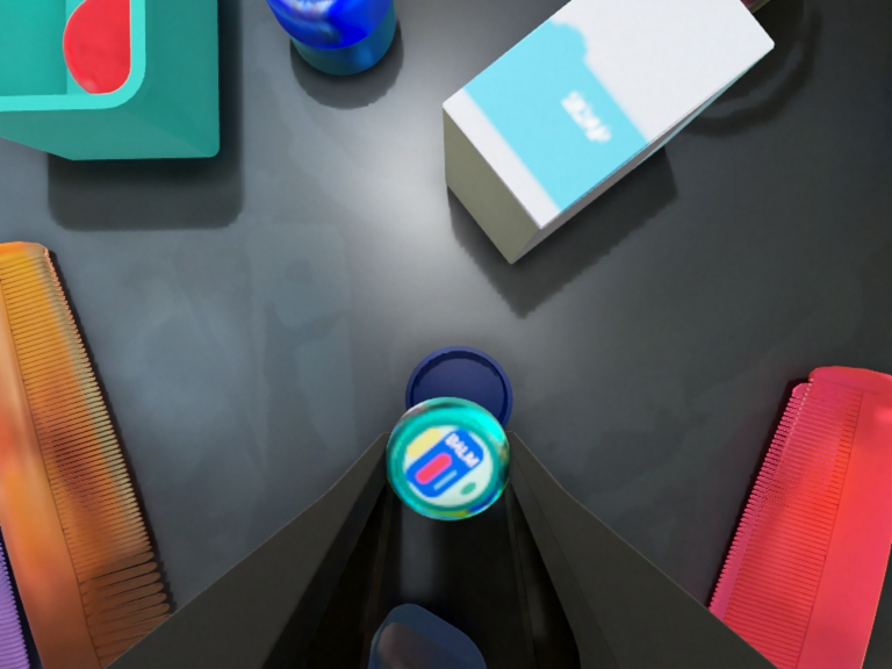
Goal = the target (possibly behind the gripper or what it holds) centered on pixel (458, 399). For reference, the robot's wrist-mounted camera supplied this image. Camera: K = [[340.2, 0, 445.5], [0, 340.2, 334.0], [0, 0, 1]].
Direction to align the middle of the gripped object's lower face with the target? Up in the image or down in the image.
Up
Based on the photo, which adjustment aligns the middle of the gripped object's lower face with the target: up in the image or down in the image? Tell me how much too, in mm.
Up, 15.1 mm
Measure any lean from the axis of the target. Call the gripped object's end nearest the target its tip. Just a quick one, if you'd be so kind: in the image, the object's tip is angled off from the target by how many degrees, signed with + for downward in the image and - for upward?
-11°
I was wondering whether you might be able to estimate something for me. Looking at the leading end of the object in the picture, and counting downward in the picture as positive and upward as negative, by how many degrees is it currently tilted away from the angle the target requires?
-11°
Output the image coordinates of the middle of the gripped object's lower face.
(448, 454)
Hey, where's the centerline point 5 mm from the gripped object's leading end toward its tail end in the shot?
(447, 463)
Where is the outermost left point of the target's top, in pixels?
(404, 399)
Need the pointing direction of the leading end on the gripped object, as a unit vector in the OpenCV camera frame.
[0.02, -0.19, 0.98]
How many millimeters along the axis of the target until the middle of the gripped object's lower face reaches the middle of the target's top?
Hard to tell from nearly end-on: about 1 to 13 mm. A side view would settle it.
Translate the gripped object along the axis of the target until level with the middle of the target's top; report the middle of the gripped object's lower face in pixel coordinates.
(448, 446)
